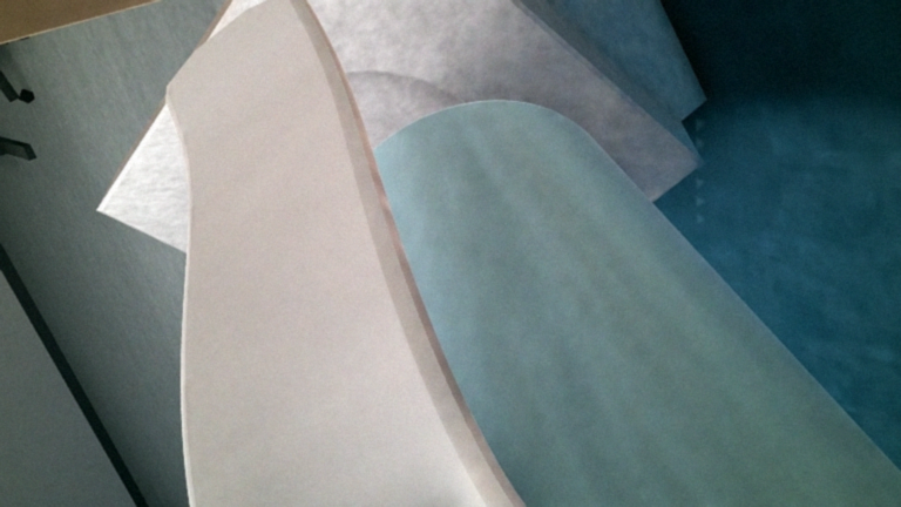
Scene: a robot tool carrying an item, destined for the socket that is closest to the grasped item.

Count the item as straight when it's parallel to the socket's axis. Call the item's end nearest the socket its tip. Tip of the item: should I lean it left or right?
Right.
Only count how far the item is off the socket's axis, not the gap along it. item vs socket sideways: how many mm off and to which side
24 mm, right
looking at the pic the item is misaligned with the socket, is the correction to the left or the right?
to the left
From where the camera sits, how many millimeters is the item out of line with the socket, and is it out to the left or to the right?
24 mm, to the right
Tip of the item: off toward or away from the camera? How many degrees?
Away, 1.6°
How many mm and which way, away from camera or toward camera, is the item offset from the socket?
12 mm toward the camera.
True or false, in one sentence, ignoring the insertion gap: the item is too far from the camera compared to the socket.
False, it is not too far from the camera.
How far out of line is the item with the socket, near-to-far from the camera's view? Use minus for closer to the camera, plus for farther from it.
-12 mm
